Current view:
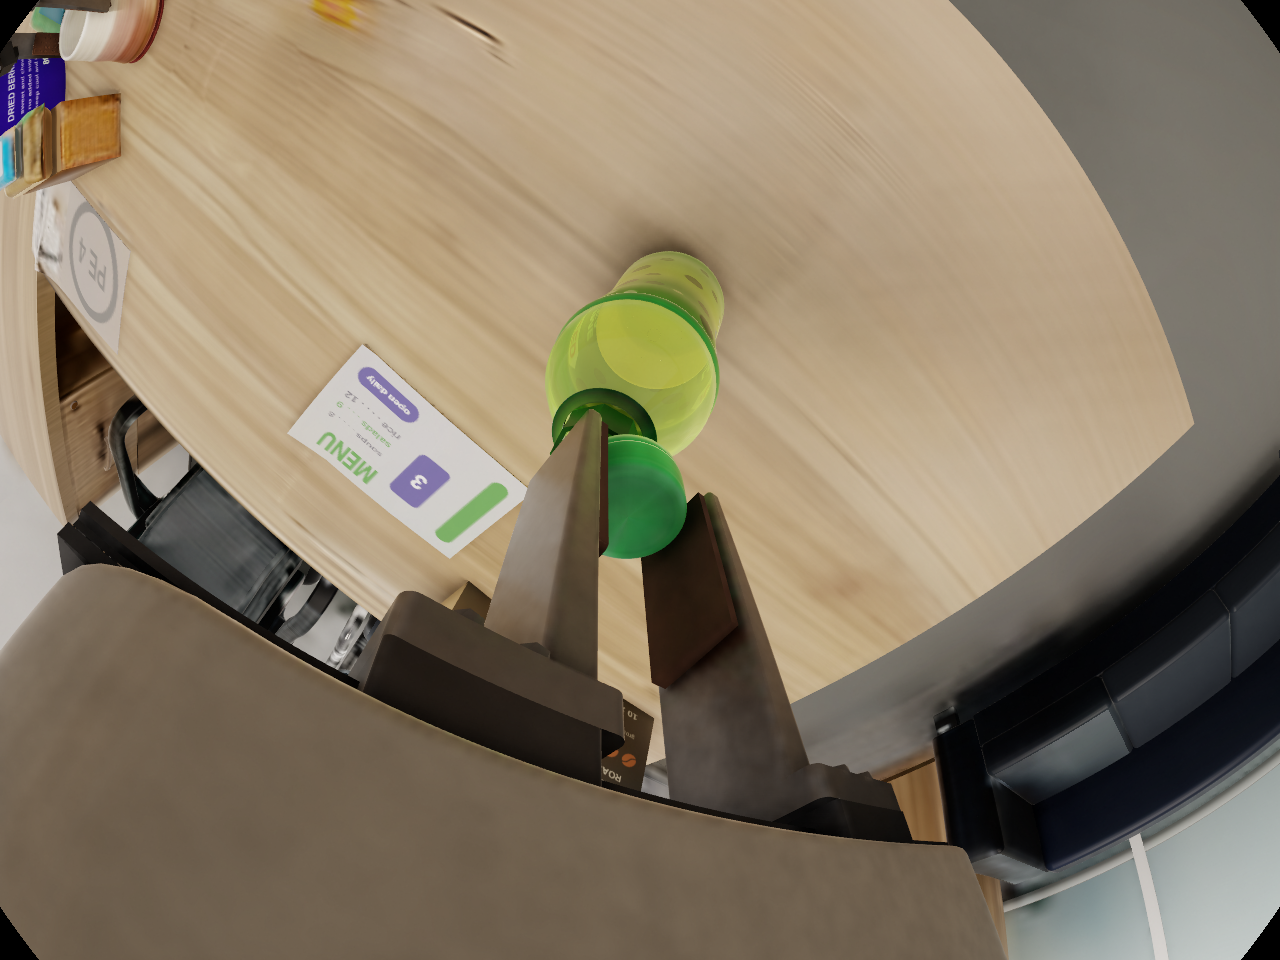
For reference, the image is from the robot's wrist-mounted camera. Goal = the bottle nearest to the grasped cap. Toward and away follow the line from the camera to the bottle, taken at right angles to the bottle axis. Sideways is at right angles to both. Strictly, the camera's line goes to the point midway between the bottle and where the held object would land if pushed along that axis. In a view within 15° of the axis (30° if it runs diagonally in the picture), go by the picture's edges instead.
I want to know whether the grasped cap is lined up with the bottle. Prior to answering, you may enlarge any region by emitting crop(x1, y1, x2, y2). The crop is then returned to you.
crop(510, 300, 820, 610)
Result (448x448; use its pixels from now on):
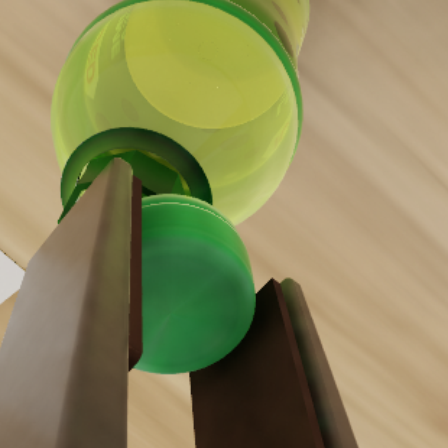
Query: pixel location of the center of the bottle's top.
[118, 232]
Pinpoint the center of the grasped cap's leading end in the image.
[166, 264]
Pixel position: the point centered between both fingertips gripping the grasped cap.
[166, 276]
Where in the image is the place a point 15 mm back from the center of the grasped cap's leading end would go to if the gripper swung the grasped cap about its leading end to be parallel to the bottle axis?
[150, 311]
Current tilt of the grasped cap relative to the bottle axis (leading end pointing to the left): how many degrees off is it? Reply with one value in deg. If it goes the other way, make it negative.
+12
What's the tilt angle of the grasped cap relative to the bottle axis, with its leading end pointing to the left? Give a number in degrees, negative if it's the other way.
+12
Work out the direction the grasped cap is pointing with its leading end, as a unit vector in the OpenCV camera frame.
[-0.06, -0.53, 0.85]
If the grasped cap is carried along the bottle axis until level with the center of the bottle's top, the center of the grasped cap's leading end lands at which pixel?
[172, 247]
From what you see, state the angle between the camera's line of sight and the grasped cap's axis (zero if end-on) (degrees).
32 degrees
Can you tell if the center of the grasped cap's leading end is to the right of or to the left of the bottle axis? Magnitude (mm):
right, 10.6 mm
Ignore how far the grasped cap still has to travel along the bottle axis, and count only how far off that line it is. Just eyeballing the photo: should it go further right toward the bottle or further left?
It should go further left.
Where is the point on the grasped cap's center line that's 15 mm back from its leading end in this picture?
[170, 311]
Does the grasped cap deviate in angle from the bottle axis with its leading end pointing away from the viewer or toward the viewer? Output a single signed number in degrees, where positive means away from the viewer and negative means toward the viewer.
+5
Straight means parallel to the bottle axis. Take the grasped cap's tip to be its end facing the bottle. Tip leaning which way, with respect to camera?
Away from the camera.
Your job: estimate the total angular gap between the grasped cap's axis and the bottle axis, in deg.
13 degrees
